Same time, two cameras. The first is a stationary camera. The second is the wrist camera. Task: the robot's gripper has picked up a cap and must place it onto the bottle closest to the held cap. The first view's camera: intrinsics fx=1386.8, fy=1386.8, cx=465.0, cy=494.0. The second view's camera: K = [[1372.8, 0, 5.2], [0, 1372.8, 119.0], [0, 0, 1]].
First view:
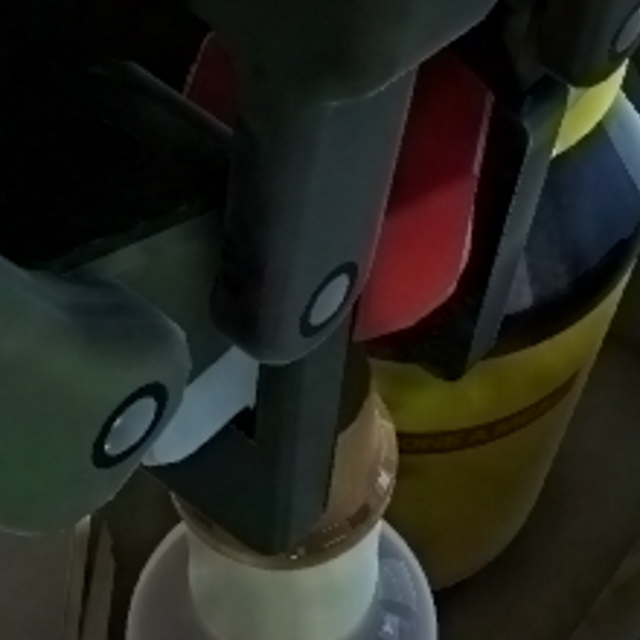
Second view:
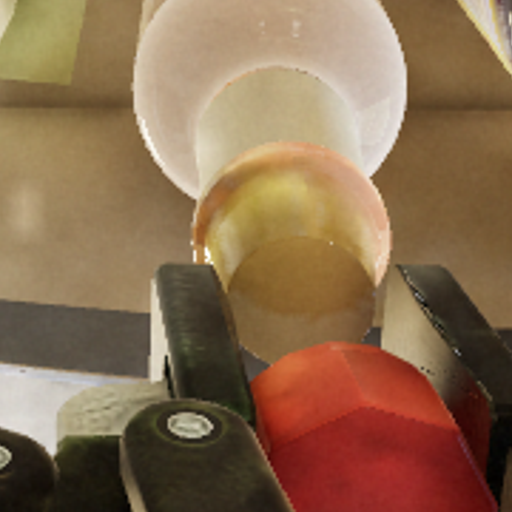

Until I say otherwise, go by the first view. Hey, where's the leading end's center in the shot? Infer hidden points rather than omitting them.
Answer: (329, 233)
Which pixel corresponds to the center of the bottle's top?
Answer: (281, 371)
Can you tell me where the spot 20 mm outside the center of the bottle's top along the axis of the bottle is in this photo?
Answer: (280, 262)
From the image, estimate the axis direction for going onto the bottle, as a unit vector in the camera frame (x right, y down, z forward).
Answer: [-0.12, 0.40, 0.91]
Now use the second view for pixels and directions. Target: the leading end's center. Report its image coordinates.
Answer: (337, 445)
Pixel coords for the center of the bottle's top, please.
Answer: (300, 304)
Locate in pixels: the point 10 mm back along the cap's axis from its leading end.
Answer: (359, 495)
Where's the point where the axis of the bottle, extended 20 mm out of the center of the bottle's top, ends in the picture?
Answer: (313, 388)
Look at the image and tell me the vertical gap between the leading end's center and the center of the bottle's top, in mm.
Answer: 25 mm
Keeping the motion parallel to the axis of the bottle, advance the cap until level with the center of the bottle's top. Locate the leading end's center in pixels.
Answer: (317, 331)
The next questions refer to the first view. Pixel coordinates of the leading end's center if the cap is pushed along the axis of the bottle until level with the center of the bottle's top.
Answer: (323, 376)
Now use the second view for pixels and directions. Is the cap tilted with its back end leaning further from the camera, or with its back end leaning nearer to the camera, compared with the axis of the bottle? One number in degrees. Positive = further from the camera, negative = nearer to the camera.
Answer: -3
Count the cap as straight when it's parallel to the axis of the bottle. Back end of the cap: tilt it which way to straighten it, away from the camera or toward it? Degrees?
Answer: Away from the camera, 3°
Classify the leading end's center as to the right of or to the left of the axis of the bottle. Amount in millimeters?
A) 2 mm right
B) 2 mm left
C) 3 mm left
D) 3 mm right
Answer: A
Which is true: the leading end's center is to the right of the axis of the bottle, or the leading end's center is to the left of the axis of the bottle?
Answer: Right
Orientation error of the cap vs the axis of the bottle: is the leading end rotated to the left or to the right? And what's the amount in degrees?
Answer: Left, 8°
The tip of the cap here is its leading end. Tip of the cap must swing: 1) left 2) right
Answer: 2
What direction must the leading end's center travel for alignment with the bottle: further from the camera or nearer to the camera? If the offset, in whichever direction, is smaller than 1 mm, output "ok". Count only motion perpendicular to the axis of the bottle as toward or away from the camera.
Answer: Nearer
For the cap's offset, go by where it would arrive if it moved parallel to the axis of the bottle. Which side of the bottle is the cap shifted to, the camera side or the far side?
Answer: The far side, 4 mm.
